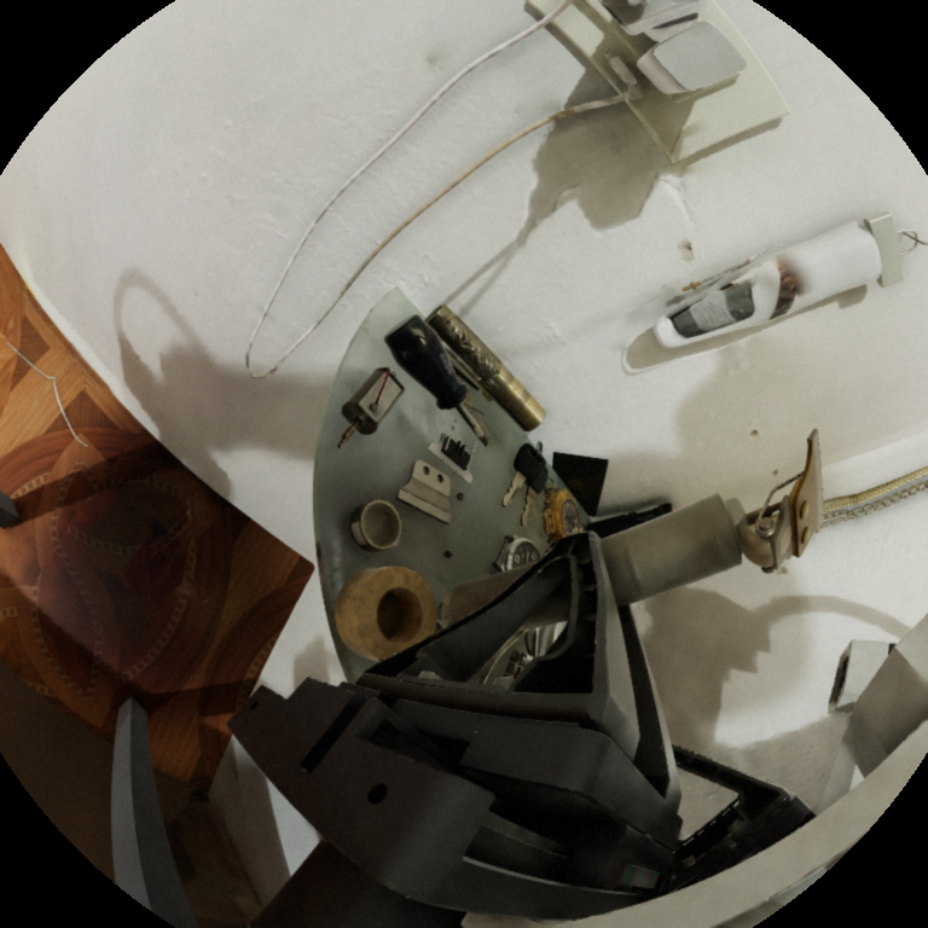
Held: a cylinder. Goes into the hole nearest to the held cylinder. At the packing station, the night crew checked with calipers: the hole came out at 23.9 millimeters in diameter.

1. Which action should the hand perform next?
Swing the cylinder's back end 10 degrees down in the image and 4 degrees toward the camera, pivoting on its leading end. Shift the cylinder 1.4 mm down in the image and 15.0 mm toward the camera. Then guide it straight in.
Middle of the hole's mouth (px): (400, 615)
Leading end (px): (456, 613)
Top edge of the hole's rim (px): (401, 587)
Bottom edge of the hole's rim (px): (400, 643)
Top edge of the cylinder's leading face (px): (454, 590)
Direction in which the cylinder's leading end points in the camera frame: [-0.77, 0.39, 0.50]
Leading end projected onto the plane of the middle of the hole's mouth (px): (427, 613)
